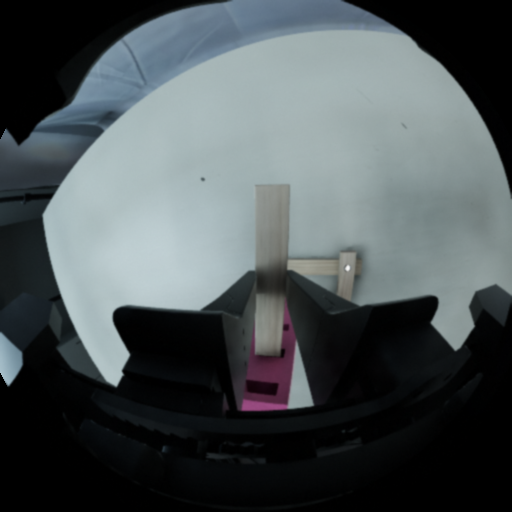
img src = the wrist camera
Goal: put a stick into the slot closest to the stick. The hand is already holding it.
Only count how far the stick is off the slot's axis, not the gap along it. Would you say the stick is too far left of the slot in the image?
Yes
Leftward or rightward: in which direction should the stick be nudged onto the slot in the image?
Rightward
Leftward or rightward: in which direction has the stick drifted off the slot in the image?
Leftward
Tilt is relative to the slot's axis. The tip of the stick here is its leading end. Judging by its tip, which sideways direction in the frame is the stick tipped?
Left
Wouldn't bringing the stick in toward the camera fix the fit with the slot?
No
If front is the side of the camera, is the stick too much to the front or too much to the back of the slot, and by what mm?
Too much to the front, 2 mm.
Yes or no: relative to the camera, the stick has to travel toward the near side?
No
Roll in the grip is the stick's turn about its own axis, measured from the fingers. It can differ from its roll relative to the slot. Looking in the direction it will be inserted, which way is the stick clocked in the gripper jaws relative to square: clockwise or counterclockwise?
Clockwise
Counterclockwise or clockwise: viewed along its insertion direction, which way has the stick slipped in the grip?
It has slipped clockwise in the grip.
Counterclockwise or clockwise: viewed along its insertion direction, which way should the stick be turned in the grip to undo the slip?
It should be turned counterclockwise in the grip.
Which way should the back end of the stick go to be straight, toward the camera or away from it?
Away from the camera, by 4°.
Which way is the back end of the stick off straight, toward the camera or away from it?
Toward the camera, by 4°.
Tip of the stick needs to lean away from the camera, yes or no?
No
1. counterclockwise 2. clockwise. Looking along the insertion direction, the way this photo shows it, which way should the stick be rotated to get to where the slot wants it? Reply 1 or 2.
2
